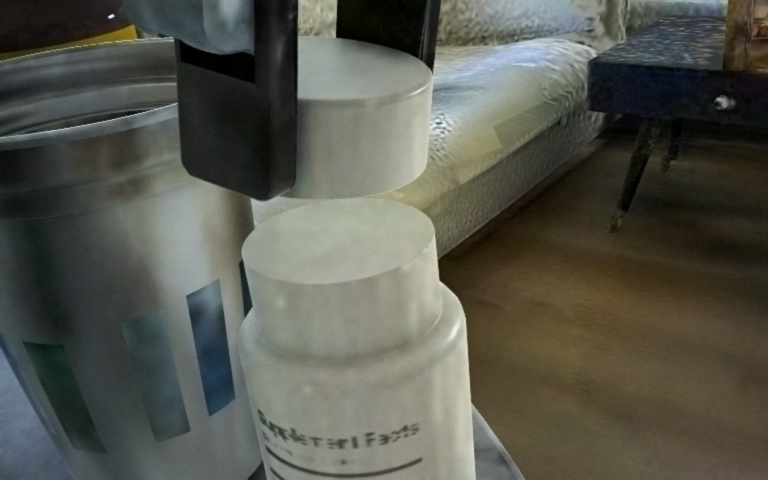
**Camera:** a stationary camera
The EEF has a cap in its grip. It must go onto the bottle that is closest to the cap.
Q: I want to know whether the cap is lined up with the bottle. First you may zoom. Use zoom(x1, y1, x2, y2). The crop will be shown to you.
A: zoom(140, 0, 510, 370)
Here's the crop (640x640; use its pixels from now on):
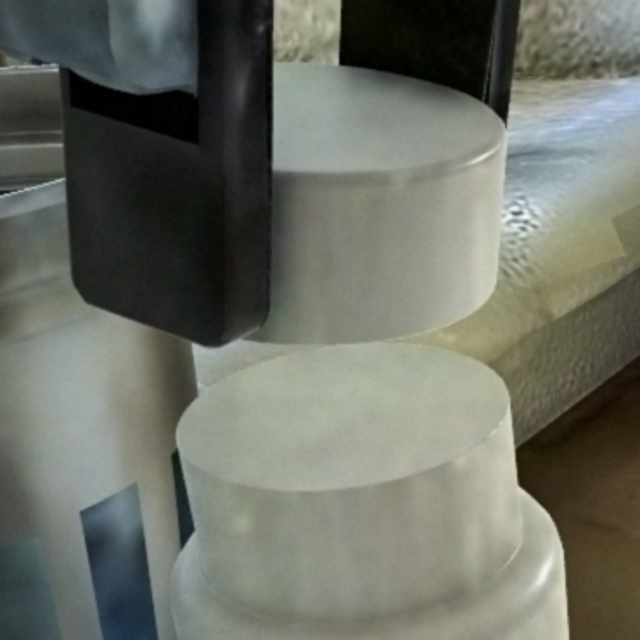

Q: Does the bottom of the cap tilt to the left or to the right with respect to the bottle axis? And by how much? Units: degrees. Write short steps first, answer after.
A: Bottom at (301, 265)
10 mm back along its center line: (303, 184)
If it were straight, that would be at (290, 183)
The difference has a component of 12.9 px to the right
At about 8.7 px/mm, that's 12.9 / 8.7 = 1.5 mm
Its back end leans asin(1.5 / 10) = 9° that way, so its bottom points to the left
Answer: 9 degrees left

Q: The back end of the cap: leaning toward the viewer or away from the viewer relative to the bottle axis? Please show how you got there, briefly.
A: If it were straight, the cap would be seen about 71° from end-on
It's seen about 68° from end-on
Its back end leans 71 - 68 = 3° toward the viewer, so its bottom points away from the viewer
Answer: Toward

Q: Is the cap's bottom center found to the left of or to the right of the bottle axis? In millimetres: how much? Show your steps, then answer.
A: Bottom at (301, 265), bottle at (342, 408)
Gap along the axis ≈ 18.8 mm
Pushed straight on, it lands at (321, 408)
Its miss has a component of 20.0 px to the left
Scale that way ≈ 8.06 px/mm
Offset = 20.0 / 8.06 = 2.5 mm
Answer: 2.5 mm left

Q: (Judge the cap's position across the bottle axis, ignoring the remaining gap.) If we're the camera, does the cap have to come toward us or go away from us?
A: toward us

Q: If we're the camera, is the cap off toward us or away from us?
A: away from us
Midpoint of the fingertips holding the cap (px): (306, 267)
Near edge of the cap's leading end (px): (310, 349)
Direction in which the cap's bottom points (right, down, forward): [-0.06, 0.88, 0.47]
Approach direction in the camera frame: [0.09, 0.89, 0.44]
